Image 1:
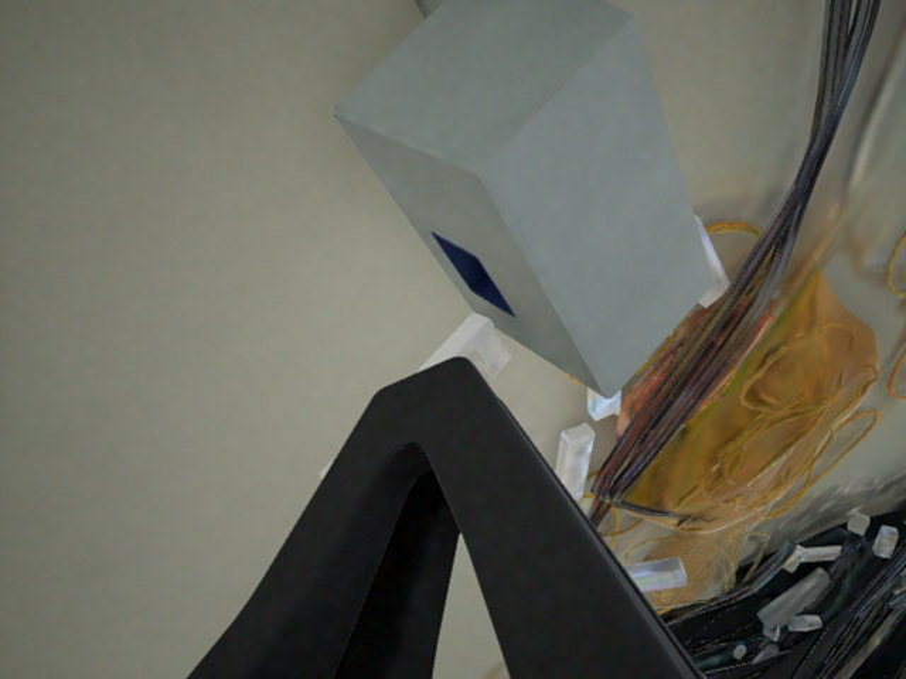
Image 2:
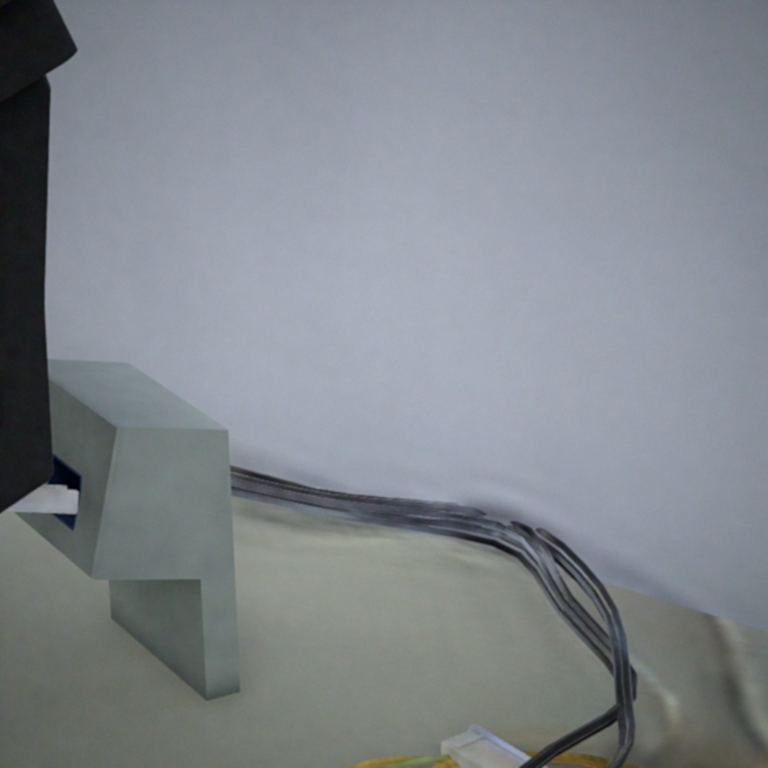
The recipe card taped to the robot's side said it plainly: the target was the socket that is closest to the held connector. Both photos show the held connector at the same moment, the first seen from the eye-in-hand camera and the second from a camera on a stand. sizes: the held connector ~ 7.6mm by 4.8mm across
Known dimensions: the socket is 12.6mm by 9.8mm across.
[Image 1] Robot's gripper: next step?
Twist the held connector 16° clockwise, as seen from its rear end. Move the held connector 7.6 mm to the left and 5.3 mm toward the viewer. Then guide it straight in.
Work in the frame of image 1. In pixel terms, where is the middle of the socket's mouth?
(474, 275)
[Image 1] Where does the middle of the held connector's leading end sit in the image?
(495, 332)
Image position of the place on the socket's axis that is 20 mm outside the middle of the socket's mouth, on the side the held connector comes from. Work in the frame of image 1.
(371, 382)
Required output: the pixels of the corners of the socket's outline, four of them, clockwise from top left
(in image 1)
(432, 233), (477, 258), (515, 316), (471, 290)
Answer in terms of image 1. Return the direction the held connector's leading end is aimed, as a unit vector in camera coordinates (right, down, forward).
[0.68, -0.71, 0.17]
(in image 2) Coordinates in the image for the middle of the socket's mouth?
(63, 492)
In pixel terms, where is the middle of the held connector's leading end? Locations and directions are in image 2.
(72, 499)
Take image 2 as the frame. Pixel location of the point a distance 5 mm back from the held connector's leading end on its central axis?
(47, 498)
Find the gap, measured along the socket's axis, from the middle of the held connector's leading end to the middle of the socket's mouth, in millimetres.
2.6
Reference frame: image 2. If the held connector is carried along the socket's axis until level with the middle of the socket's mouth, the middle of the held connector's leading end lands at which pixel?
(85, 499)
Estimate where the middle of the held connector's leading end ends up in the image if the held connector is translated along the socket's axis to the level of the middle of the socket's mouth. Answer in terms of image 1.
(508, 319)
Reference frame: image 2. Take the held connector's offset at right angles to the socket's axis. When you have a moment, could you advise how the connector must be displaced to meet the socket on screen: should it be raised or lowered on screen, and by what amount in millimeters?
Raised, 1.4 mm
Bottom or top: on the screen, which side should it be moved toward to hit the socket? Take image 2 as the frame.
top
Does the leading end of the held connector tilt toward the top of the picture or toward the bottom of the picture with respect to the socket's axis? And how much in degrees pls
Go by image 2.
1° down
